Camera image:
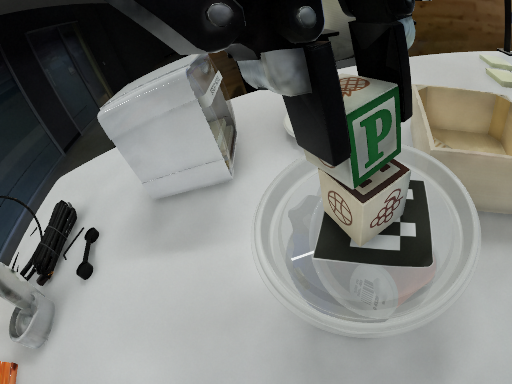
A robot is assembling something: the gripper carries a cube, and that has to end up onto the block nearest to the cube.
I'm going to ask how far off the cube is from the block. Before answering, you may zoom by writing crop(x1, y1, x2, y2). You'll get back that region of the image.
crop(270, 40, 460, 230)
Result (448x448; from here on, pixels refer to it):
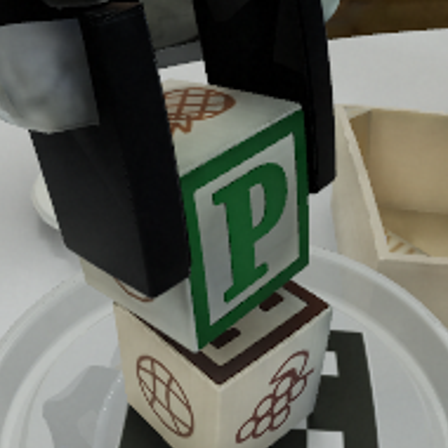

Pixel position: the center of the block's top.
(222, 301)

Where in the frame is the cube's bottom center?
(196, 273)

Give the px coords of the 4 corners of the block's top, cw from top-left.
(109, 298), (223, 234), (336, 304), (218, 390)

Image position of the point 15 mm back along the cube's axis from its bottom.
(185, 199)

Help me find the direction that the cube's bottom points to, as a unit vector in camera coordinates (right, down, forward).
[0.34, 0.71, 0.61]

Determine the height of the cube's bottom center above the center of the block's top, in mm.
4.7

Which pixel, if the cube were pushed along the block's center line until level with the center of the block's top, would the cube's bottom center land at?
(197, 294)

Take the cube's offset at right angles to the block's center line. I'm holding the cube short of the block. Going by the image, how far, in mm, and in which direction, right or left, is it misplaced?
4.6 mm, left

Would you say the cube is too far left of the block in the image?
Yes

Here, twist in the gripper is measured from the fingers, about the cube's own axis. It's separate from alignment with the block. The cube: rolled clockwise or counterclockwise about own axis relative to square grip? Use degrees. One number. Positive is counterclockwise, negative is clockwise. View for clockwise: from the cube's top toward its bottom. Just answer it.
1

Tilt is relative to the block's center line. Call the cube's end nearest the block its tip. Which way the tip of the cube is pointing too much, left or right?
It points too much to the right.

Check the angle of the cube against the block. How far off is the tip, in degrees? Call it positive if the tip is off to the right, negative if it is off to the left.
+4°

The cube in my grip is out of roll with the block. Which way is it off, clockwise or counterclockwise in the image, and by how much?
Counterclockwise, by 3°.

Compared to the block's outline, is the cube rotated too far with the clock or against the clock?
against
